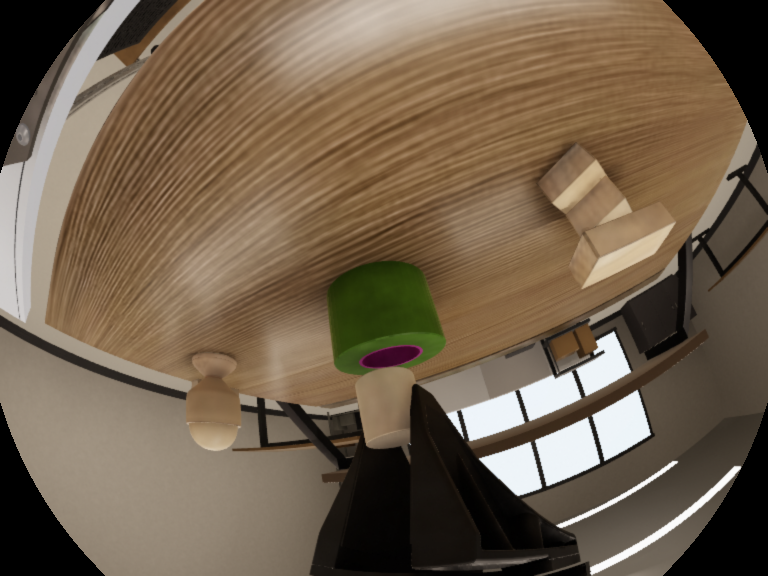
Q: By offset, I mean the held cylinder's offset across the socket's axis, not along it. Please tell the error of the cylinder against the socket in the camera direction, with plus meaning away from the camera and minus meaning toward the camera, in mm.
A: -5.8 mm

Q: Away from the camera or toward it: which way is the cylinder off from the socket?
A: toward

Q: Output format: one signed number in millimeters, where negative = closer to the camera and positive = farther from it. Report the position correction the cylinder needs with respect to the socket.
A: 5.8

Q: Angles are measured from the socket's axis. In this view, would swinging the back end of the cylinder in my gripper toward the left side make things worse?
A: No

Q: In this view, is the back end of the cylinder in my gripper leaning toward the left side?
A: No

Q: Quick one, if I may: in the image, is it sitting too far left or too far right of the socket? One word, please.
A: left

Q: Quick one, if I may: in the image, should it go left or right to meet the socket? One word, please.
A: right

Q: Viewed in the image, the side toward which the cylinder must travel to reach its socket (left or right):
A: Right

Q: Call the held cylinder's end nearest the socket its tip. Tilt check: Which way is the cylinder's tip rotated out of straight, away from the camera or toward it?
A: The tip is rotated 13° away from the camera.

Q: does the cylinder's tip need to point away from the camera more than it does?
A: no
